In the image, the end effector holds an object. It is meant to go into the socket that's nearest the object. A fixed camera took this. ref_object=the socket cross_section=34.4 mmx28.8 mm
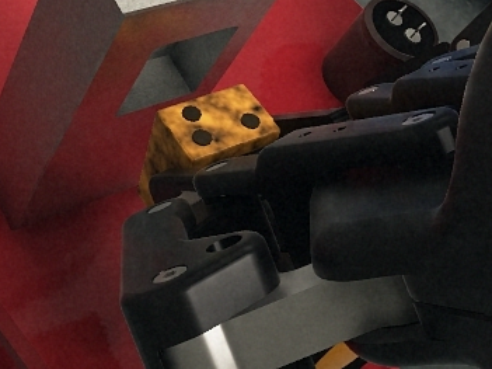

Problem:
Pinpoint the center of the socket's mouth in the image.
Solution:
(176,71)
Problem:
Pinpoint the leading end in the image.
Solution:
(188,137)
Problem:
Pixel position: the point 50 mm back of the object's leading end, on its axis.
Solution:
(298,282)
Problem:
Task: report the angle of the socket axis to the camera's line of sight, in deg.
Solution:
69°
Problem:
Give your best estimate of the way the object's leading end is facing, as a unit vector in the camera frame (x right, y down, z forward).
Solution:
[-0.50, -0.63, 0.59]
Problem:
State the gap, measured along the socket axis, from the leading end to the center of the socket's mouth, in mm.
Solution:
17 mm
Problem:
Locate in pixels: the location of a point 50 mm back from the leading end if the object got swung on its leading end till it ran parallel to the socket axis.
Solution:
(286,303)
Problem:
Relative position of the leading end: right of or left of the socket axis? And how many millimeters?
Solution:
left, 6 mm
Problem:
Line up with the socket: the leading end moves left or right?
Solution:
right
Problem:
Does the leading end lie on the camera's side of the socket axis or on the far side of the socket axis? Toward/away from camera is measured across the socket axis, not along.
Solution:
far side
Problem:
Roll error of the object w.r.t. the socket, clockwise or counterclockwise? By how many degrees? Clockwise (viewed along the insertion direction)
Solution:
counterclockwise, 3°
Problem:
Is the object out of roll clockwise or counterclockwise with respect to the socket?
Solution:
counterclockwise
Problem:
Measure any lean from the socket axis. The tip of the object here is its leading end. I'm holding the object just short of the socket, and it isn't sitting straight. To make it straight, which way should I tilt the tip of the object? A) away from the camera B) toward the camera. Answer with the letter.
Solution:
B
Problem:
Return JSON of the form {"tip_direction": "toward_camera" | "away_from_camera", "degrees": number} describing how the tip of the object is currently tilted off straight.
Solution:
{"tip_direction": "away_from_camera", "degrees": 13}
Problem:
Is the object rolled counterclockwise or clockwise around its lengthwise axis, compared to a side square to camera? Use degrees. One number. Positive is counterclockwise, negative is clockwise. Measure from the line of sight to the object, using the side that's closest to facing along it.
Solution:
-34
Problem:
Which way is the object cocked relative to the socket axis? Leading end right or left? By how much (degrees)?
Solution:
left, 6°
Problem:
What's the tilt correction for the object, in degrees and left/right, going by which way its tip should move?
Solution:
6° right
